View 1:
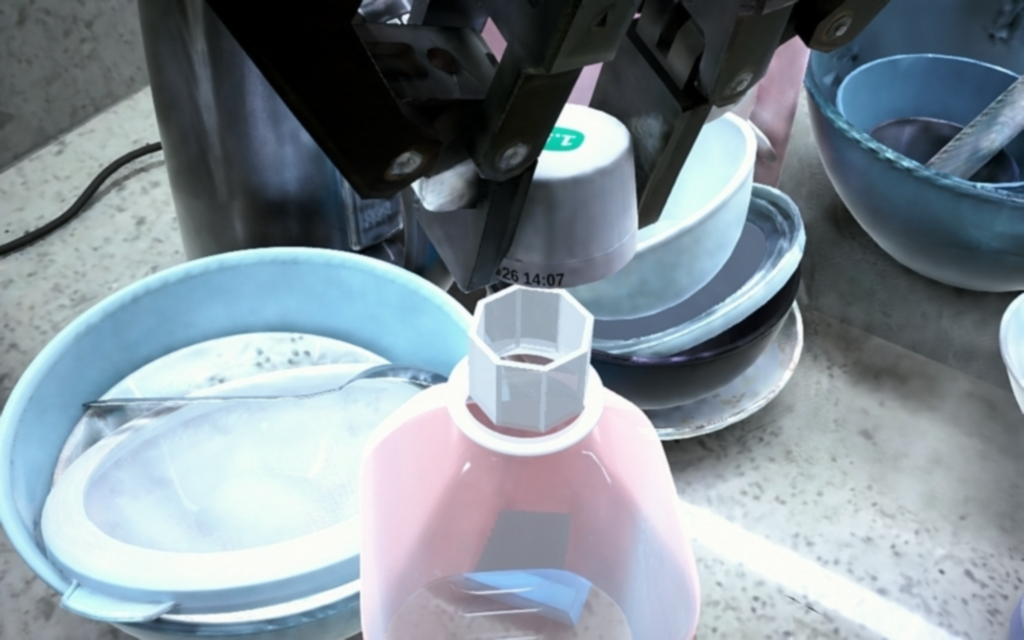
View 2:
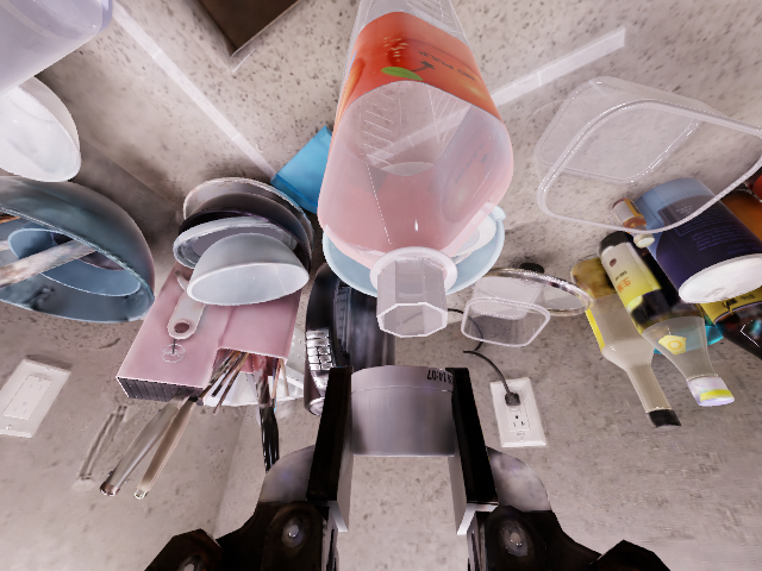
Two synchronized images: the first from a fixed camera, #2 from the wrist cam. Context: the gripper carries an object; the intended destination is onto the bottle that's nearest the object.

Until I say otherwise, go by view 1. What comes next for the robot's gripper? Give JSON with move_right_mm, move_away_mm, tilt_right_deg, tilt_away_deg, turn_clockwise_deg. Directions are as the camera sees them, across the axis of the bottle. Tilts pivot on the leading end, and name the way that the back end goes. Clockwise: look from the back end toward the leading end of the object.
{"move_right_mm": -3.6, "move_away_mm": -2.3, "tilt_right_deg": 5, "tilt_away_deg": -7, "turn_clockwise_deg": 0}
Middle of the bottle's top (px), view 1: (531, 325)
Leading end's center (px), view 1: (553, 242)
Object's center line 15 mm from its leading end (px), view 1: (550, 172)
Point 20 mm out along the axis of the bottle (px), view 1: (534, 248)
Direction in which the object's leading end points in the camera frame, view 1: [0.06, 0.80, 0.60]
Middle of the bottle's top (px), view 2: (412, 321)
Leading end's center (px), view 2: (401, 376)
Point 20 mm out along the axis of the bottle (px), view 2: (415, 377)
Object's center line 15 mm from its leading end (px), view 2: (402, 429)
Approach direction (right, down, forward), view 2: [0.01, -0.81, 0.59]
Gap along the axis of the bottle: 19.7 mm
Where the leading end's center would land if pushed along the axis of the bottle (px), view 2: (400, 321)
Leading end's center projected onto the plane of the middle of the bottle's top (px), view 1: (549, 318)
